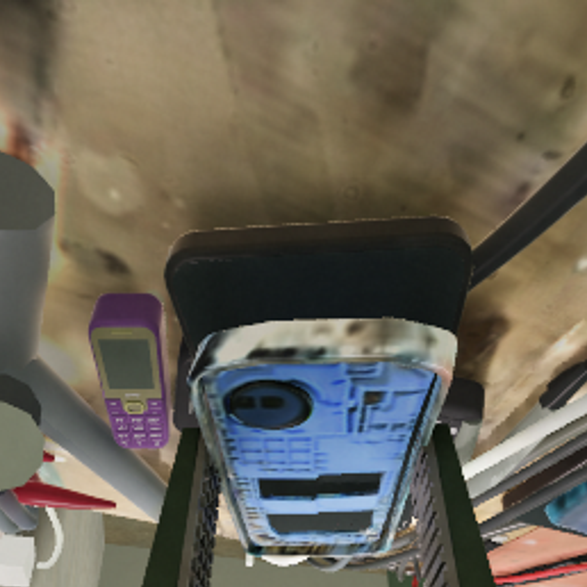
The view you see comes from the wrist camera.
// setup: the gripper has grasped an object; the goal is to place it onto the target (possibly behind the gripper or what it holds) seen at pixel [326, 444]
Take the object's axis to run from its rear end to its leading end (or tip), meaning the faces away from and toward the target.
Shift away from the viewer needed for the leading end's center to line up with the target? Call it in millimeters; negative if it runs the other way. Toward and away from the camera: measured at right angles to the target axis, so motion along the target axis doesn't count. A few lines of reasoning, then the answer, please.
Leading end at (322, 464), target at (326, 444)
Gap along the axis ≈ 19.7 mm
Pushed straight on, it lands at (322, 414)
Its miss has a component of 30.1 px toward the viewer
Scale that way ≈ 1.66 px/mm
Offset = 30.1 / 1.66 = 18.1 mm
Answer: 18.1
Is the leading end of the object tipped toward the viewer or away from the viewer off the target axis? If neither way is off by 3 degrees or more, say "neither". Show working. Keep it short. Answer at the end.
If it were straight, the object would be seen about 58° from end-on
It's seen about 62° from end-on
Its rear end leans 62 - 58 = 4° away from the viewer, so its leading end points toward the viewer
Answer: Toward
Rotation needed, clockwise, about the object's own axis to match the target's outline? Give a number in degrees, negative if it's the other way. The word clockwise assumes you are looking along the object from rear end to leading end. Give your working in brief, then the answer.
Across its leading end, its midline runs from (229, 465) to (417, 463)
Matched to the target, that would run from (229, 467) to (418, 461)
So it's rolled about 2° clockwise
Answer: -2
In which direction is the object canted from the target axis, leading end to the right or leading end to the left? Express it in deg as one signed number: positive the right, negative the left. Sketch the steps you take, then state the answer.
Leading end at (322, 464)
10 mm back along its center line: (323, 493)
If it were straight, that would be at (323, 492)
The difference has a component of 0.0 px to the left
At about 3.31 px/mm, that's 0.0 / 3.31 = 0.0 mm
Its rear end leans asin(0.0 / 10) = 0° that way
Answer: 0
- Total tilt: 4 degrees
